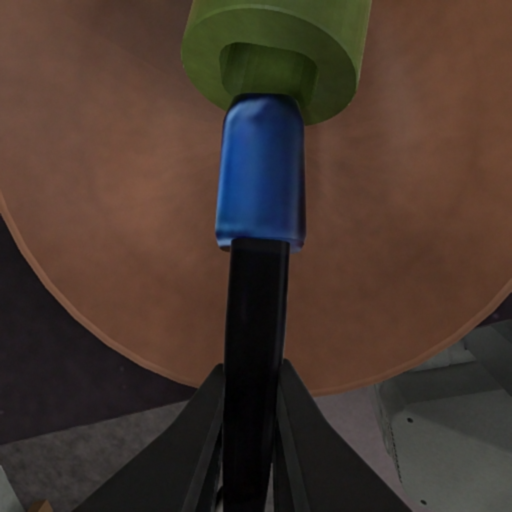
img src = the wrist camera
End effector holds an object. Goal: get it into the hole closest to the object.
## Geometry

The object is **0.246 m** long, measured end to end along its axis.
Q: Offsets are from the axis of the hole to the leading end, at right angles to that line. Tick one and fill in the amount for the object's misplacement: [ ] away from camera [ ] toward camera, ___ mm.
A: Away from camera, 6.6 mm

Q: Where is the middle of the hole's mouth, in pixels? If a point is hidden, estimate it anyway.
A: (267, 79)

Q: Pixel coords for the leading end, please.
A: (263, 106)

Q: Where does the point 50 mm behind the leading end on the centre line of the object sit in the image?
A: (259, 269)

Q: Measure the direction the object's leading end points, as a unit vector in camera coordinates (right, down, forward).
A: [0.03, -0.98, 0.19]

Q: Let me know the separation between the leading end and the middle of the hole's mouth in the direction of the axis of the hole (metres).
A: 0.0047 m

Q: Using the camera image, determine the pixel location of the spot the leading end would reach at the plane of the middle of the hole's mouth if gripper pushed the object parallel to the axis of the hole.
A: (266, 93)
